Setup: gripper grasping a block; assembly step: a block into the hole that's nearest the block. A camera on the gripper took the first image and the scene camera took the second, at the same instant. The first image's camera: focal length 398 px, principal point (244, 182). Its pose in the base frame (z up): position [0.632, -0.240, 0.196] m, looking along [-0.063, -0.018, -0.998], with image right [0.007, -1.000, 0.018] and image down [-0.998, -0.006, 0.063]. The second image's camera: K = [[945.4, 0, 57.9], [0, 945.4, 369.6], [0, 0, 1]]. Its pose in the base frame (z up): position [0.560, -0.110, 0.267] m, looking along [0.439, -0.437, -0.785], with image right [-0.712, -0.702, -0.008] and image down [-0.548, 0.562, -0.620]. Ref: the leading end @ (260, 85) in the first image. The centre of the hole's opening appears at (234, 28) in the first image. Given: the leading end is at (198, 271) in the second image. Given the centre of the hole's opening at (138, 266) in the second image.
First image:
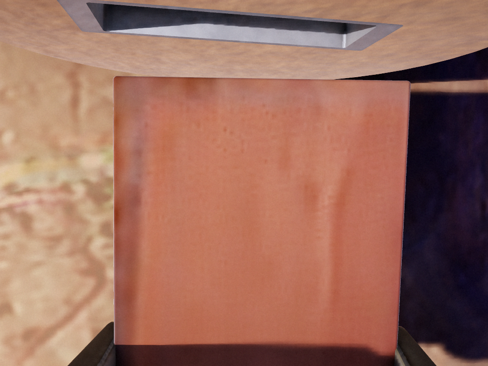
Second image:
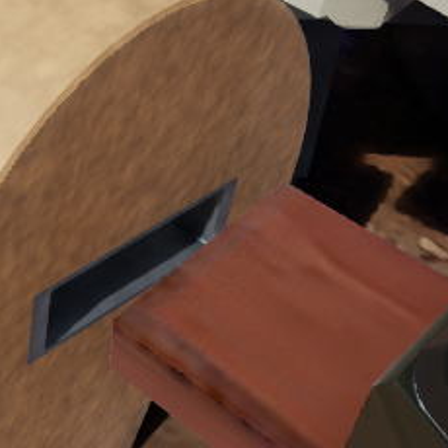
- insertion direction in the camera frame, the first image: [0.02, -1.00, -0.06]
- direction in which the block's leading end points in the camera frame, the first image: [0.02, -1.00, -0.07]
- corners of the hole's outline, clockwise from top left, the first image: (85, 2), (378, 25), (345, 48), (103, 31)
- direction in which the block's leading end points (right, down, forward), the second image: [-0.70, -0.56, 0.43]
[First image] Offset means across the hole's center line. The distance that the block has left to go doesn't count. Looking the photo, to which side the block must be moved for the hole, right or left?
Left
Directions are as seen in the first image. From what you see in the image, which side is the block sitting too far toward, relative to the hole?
The right
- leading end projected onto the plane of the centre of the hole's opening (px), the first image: (261, 24)
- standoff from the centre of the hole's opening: 13.6 mm
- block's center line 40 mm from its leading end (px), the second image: (336, 365)
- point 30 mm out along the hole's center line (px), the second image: (233, 331)
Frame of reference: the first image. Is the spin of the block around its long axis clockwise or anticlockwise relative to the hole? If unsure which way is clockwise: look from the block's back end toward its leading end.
anticlockwise
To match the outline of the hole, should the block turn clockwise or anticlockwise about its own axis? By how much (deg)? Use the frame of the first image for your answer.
clockwise, 10°
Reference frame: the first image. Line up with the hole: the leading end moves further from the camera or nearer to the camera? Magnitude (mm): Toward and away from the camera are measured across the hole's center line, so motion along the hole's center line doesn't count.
further, 3.4 mm
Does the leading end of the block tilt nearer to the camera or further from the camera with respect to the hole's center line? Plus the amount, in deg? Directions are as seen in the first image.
nearer, 1°
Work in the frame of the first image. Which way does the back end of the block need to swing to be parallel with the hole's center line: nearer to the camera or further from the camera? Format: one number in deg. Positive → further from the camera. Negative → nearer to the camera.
-1
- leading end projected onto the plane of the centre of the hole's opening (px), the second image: (156, 243)
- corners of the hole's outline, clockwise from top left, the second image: (50, 291), (224, 188), (209, 245), (44, 350)
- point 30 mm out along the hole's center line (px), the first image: (231, 156)
